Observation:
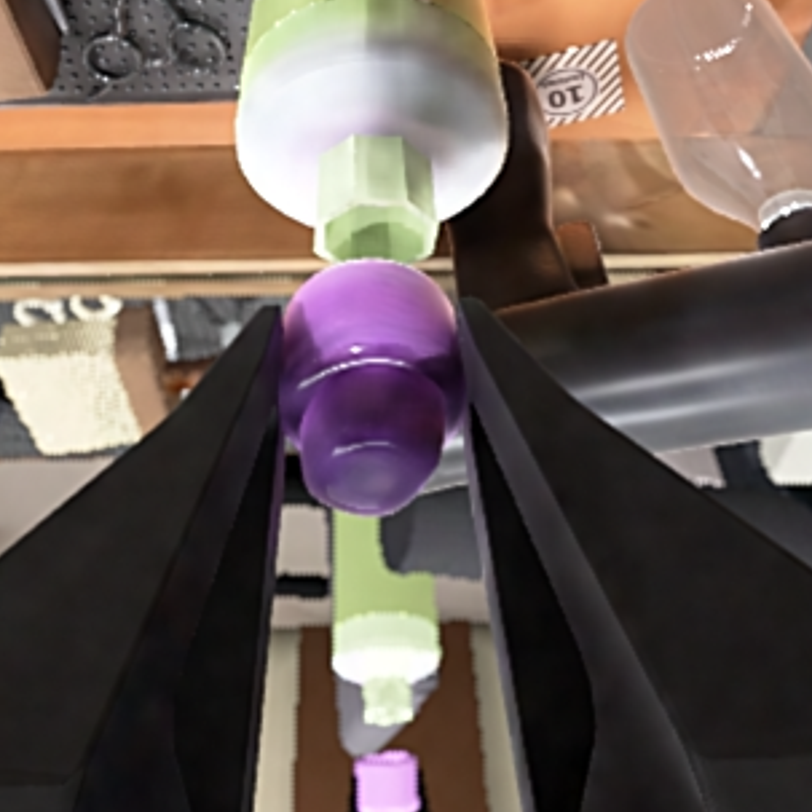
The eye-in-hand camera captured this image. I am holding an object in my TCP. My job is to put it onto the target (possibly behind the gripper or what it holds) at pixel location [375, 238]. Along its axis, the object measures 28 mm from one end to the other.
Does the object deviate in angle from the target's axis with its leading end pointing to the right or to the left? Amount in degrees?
1 degree left

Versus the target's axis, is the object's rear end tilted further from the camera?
No

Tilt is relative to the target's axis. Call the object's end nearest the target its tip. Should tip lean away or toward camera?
toward

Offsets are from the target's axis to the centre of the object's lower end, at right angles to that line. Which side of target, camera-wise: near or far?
Far.

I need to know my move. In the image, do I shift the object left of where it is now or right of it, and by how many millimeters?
Right of it, 2 mm

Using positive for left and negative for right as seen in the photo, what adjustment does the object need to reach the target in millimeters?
-2 mm
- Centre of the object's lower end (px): (368, 325)
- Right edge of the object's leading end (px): (454, 321)
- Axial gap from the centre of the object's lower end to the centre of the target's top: 16 mm
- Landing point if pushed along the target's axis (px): (366, 244)
